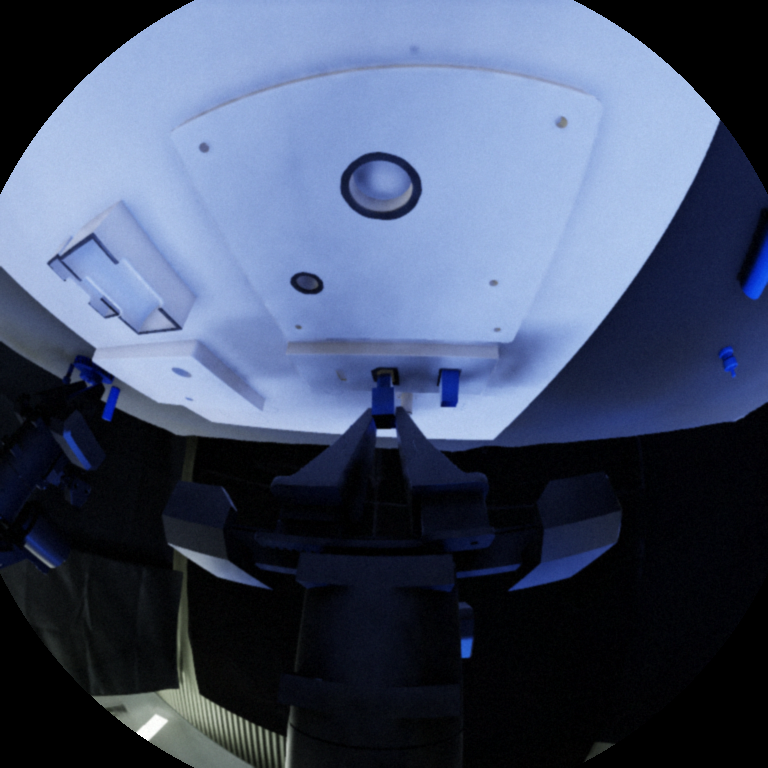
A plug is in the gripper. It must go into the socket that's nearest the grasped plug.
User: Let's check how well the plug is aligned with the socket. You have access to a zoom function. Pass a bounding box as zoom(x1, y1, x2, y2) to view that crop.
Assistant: zoom(340, 350, 440, 450)
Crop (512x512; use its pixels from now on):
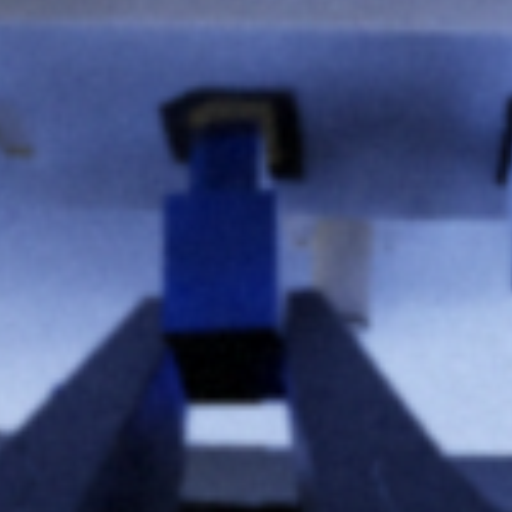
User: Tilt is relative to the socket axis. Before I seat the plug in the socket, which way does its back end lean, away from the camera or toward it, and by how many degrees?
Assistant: Toward the camera, by 7 degrees.
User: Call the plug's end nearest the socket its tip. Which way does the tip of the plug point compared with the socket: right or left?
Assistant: Left
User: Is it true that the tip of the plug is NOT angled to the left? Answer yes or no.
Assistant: no
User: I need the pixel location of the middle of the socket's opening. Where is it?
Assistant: (236, 135)
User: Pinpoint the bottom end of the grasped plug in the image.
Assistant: (231, 158)
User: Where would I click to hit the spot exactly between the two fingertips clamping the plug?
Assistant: (246, 313)
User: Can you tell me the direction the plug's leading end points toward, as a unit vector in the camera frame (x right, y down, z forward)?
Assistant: [0.00, -0.86, 0.51]
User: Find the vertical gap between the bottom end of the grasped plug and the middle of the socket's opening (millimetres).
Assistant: 2 mm
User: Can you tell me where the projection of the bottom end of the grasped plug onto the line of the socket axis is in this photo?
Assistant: (234, 151)
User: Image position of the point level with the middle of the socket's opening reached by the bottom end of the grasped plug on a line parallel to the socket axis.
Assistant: (232, 142)
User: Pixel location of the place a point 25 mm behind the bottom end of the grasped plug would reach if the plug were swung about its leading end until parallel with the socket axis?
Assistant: (214, 364)
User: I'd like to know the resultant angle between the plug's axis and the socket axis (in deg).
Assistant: 8°
